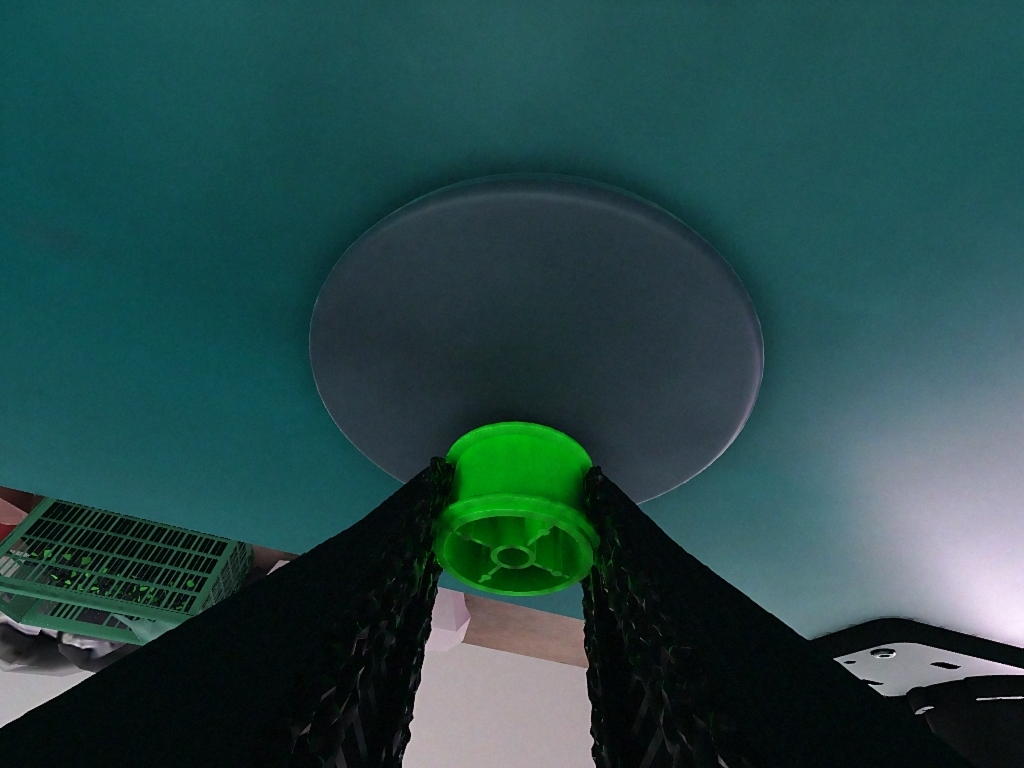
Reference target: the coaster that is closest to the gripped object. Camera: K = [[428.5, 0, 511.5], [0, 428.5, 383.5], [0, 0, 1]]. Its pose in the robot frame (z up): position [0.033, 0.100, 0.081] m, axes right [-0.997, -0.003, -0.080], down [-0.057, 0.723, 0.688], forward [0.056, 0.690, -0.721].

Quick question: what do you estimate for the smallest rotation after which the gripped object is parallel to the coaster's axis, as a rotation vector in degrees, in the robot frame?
[-5, 1, 0]
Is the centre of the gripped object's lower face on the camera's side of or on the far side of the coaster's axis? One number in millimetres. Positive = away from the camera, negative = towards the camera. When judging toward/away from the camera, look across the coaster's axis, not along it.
9
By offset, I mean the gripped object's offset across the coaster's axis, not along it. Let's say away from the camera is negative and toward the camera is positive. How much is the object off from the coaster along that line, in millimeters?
-9 mm
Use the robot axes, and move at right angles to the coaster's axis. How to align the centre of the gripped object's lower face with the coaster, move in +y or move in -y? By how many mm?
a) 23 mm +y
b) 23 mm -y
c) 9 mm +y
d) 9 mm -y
d
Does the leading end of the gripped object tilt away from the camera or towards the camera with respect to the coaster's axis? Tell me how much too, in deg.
5 degrees away
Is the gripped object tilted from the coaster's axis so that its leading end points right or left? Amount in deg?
1 degree left
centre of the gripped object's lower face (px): [518, 470]
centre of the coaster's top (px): [526, 416]
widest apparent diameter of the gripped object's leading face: 147 px
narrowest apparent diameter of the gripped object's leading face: 97 px
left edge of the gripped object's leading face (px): [446, 465]
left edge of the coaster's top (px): [361, 403]
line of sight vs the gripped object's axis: 50 degrees
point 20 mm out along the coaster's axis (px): [521, 491]
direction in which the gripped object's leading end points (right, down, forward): [0.06, -0.62, 0.78]
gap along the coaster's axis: 9 mm
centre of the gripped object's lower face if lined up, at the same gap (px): [524, 447]
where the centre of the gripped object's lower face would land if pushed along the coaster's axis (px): [521, 440]
